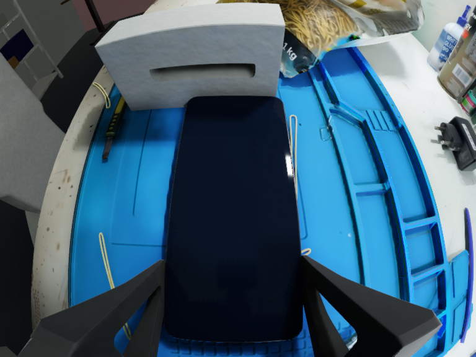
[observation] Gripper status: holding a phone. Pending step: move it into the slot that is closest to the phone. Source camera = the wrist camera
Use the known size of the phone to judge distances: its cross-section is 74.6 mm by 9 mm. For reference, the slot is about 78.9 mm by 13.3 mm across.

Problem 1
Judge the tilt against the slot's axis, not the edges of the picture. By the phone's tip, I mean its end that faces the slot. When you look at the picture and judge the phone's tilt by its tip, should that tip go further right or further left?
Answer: The tip should go further right.

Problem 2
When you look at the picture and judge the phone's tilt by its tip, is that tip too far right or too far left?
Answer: The tip is too far left.

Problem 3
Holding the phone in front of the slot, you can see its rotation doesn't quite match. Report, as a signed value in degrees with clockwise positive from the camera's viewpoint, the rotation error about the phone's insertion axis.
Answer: +2 degrees

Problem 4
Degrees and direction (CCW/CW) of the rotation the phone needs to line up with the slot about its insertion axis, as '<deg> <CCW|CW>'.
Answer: 2 CCW

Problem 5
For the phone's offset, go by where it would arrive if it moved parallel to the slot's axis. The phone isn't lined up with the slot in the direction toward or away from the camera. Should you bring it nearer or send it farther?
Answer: Nearer

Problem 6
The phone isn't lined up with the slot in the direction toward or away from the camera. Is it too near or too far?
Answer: Too far

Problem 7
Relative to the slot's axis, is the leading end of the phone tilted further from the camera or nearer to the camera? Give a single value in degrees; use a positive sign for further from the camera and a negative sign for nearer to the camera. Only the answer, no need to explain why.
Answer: 1

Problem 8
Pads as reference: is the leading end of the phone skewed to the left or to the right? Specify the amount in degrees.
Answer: right, 1°
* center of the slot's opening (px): [200, 71]
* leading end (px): [235, 98]
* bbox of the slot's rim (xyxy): [149, 63, 255, 81]
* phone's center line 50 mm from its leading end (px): [234, 151]
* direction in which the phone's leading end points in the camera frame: [0.00, -0.91, 0.42]
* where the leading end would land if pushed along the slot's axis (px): [235, 96]
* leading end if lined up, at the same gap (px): [199, 73]
